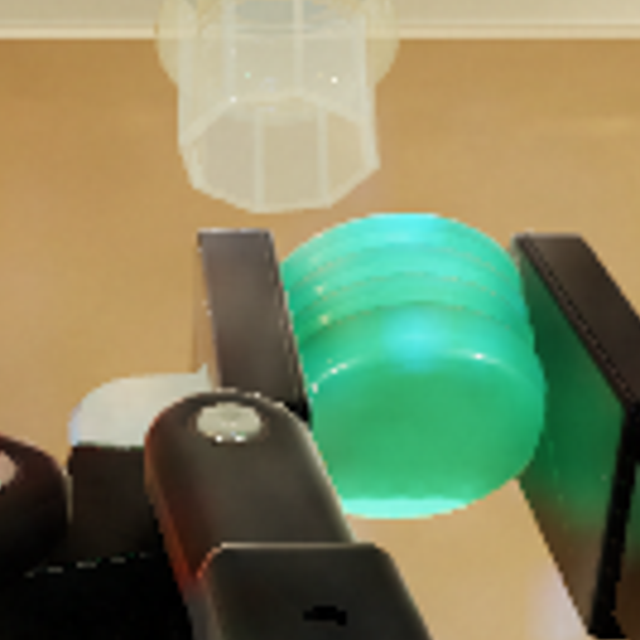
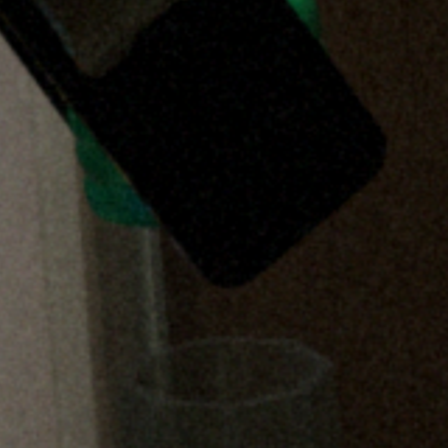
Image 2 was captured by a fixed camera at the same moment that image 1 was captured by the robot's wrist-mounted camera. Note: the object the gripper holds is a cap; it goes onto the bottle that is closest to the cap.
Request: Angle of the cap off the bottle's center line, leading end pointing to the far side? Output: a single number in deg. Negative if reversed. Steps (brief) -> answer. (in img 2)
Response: Leading end at [223, 181]
10 mm back along its center line: [197, 83]
If it were straight, that would be at [216, 81]
The difference has a component of 0.6 px to the far side
At about 3.14 px/mm, that's 0.6 / 3.14 = 0.2 mm
Its back end leans asin(0.2 / 10) = 1° that way, so its leading end points to the near side
Final answer: -1
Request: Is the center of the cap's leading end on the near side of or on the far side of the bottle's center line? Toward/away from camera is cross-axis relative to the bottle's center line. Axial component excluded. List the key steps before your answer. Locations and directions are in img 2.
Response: Img 2: leading end at [223, 181], bottle at [225, 371]
Img 1: leading end at [387, 304], bottle at [278, 153]
Let g be the gap along the axis, d the offset away from img 2's camera, and s the offset to the right in img 2
s ≈ 0.9 mm
In img 2 it looks 18.2 mm out along the axis: 0.94 g + 0.34 d = 18.2
In img 1 it looks 10.4 mm across the axis (right is positive): 0.95 d - 0.31 s = 10.4
Solving: g = 15.3 mm, d = 11.2 mm
Final answer: far side
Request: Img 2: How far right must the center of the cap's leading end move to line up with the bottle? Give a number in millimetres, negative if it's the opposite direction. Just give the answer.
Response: -0.9
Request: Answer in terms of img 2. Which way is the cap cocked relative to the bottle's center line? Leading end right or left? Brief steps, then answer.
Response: Leading end at [223, 181]
10 mm back along its center line: [197, 83]
If it were straight, that would be at [216, 81]
The difference has a component of 18.8 px left
At about 10.51 px/mm, that's 18.8 / 10.51 = 1.8 mm
Its back end leans asin(1.8 / 10) = 10° that way, so its leading end points right
Final answer: right
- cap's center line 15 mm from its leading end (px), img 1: [408, 425]
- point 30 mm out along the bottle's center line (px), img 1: [282, 414]
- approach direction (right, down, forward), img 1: [0.04, -0.82, 0.57]
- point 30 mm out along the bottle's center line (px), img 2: [205, 69]
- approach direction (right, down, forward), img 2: [0.07, 0.95, 0.29]
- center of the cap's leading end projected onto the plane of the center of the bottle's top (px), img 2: [232, 331]
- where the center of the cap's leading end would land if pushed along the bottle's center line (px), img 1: [380, 178]
